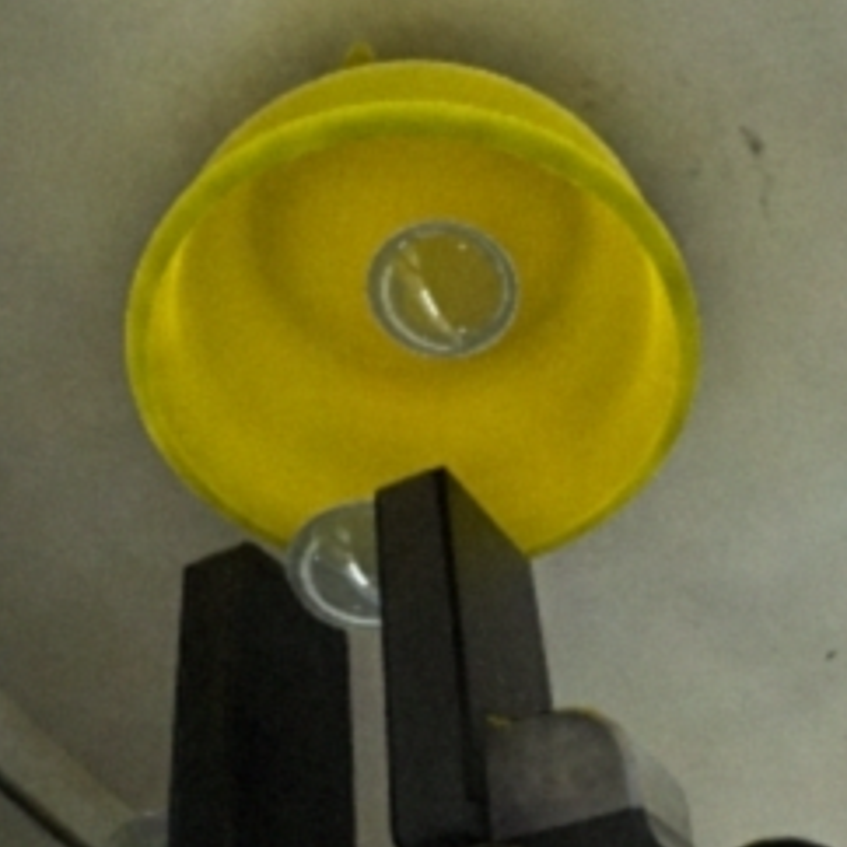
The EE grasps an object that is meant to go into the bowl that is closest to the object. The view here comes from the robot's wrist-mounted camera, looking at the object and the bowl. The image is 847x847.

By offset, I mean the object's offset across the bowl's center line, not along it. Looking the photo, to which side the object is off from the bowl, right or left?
Left
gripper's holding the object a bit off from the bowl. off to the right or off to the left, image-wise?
to the left
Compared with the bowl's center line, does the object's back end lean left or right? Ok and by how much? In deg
right, 4°
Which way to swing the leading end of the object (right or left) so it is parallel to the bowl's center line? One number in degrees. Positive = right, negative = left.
4
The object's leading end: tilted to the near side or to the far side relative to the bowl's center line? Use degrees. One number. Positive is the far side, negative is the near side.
-7
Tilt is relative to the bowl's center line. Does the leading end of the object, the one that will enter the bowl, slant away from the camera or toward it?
toward
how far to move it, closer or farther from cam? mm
closer, 20 mm
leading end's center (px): [377, 542]
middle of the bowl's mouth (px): [411, 386]
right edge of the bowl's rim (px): [675, 400]
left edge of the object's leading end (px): [291, 542]
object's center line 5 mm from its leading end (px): [378, 579]
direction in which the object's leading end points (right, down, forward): [-0.02, -0.67, 0.74]
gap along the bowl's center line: 3 mm
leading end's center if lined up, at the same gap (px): [410, 407]
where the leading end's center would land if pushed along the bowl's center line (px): [379, 521]
